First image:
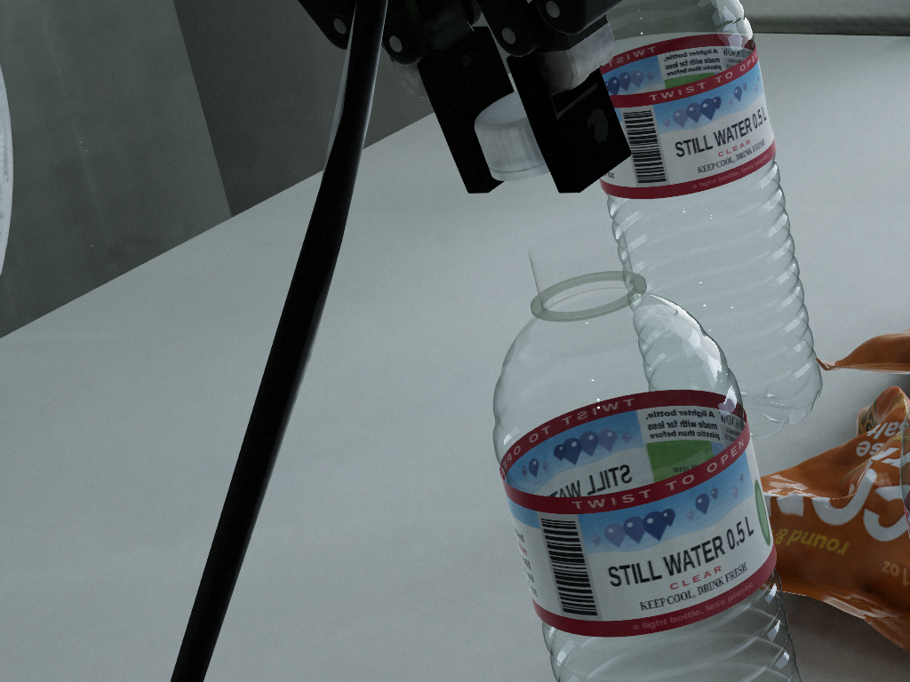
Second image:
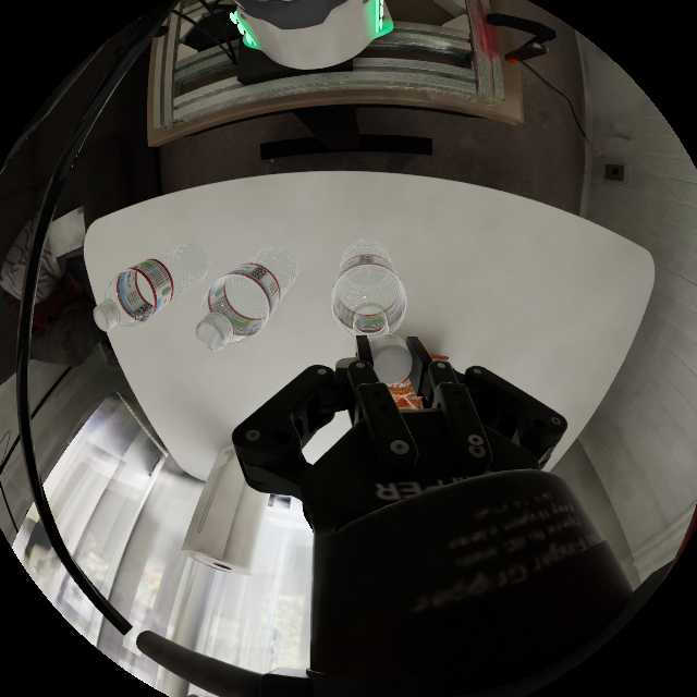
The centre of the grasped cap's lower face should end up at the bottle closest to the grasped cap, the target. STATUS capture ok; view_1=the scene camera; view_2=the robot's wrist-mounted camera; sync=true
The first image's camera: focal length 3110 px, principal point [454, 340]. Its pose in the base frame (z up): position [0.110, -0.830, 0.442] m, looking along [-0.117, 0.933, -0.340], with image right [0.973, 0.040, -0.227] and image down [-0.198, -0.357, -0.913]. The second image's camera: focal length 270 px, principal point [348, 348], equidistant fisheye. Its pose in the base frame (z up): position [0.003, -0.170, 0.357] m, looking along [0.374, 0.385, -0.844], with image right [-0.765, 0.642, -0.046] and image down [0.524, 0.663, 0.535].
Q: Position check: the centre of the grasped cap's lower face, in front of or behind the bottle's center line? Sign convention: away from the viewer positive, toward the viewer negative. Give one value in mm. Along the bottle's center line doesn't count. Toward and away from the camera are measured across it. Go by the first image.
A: 11.1

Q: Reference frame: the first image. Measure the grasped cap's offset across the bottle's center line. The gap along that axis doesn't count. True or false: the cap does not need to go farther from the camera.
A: True

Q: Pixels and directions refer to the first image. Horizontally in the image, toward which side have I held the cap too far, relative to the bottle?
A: The left.

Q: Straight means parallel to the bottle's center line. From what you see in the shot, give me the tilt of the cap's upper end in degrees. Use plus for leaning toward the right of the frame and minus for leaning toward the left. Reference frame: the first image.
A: -7°

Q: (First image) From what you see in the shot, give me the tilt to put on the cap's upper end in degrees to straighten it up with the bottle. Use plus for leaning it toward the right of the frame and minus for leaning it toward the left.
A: 7°

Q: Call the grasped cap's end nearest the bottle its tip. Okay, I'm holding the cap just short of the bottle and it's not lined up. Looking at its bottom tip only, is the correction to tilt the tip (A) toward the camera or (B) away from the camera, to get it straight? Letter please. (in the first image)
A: A

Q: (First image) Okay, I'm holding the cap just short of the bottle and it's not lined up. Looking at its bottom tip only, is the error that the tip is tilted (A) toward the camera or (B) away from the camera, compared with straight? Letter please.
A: B
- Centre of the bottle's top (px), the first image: [587, 292]
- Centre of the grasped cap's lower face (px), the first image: [543, 155]
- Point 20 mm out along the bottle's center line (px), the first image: [570, 218]
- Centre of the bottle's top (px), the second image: [370, 321]
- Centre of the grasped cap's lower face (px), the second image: [386, 354]
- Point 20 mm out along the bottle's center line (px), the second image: [370, 335]
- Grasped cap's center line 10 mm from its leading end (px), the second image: [389, 362]
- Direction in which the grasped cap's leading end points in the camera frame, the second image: [-0.02, -0.44, 0.90]
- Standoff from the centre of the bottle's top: 34.3 mm
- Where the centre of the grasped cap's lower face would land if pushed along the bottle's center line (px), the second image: [383, 329]
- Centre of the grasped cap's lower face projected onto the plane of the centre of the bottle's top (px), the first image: [573, 281]

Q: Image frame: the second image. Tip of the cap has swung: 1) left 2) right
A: 1

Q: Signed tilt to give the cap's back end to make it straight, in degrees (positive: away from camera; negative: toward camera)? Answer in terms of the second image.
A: +6°

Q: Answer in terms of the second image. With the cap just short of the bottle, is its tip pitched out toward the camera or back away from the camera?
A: Back away from the camera
